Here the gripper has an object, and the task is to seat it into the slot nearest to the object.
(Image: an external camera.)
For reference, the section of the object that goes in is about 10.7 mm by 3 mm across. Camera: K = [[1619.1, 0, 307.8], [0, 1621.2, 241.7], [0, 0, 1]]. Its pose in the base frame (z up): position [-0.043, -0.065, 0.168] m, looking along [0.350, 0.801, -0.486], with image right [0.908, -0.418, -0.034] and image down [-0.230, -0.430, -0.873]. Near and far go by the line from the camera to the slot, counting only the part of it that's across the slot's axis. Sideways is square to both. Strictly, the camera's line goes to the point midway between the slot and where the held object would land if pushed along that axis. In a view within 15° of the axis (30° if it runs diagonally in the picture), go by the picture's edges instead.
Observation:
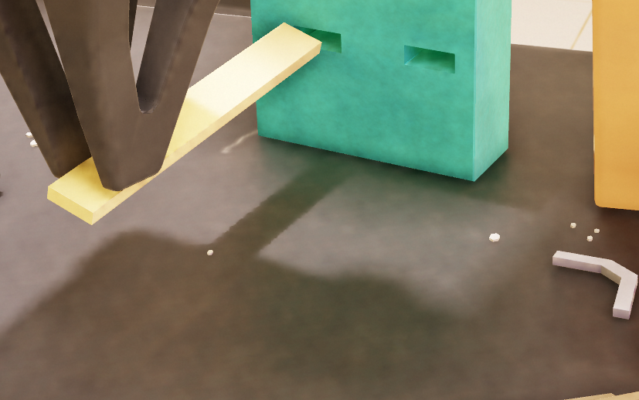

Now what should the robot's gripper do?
Twist the object 15.5° counterclockwise, as seen from its rear end. Shift the object 2.4 mm down in the image and 1.4 mm towards the camera. Then slide it straight in.
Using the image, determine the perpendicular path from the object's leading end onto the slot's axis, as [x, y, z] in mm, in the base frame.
[1.5, -2.1, -1.0]
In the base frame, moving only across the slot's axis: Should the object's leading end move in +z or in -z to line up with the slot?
-z
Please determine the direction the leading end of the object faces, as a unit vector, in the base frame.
[0.82, 0.57, 0.02]
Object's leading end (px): x=302, y=37
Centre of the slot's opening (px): x=317, y=39
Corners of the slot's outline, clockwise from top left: x=293, y=25, x=341, y=33, x=341, y=53, x=294, y=44
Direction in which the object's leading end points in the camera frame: [0.50, -0.45, 0.74]
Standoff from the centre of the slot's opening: 2.4 mm
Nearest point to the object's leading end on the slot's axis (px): x=312, y=42
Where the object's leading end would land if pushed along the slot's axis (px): x=307, y=33
